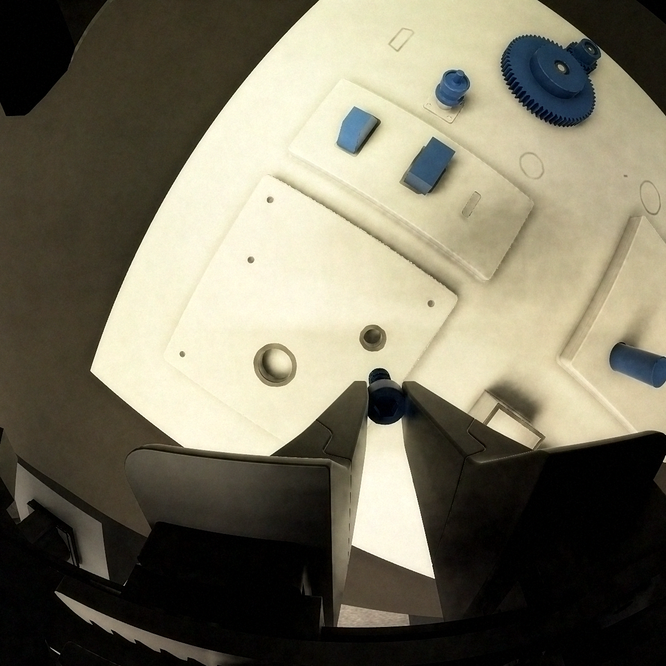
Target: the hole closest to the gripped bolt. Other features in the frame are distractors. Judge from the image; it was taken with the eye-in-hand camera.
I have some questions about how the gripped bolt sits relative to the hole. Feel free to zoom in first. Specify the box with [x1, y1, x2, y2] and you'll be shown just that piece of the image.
[310, 320, 420, 430]
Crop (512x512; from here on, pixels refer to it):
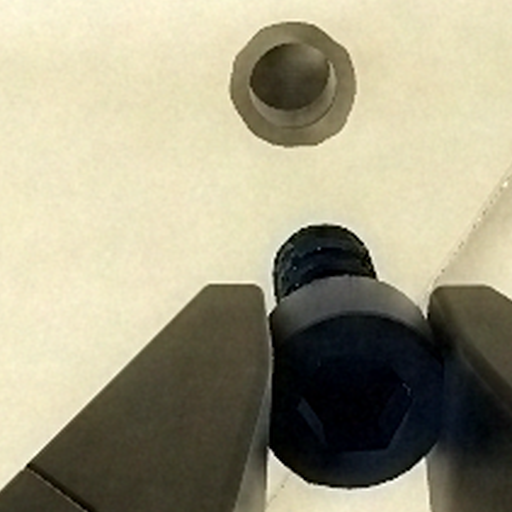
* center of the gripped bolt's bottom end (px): (321, 269)
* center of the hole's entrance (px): (293, 85)
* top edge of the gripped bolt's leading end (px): (323, 220)
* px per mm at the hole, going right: 9.9
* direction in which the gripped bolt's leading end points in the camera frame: [0.05, -0.19, 0.98]
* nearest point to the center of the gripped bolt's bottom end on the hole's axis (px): (314, 155)
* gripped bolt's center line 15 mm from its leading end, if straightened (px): (335, 327)
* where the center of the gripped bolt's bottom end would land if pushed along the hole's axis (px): (299, 178)

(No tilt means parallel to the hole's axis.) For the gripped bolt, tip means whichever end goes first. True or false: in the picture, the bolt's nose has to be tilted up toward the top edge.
False

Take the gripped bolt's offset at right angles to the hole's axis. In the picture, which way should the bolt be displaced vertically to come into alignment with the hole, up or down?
Up

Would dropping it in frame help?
No
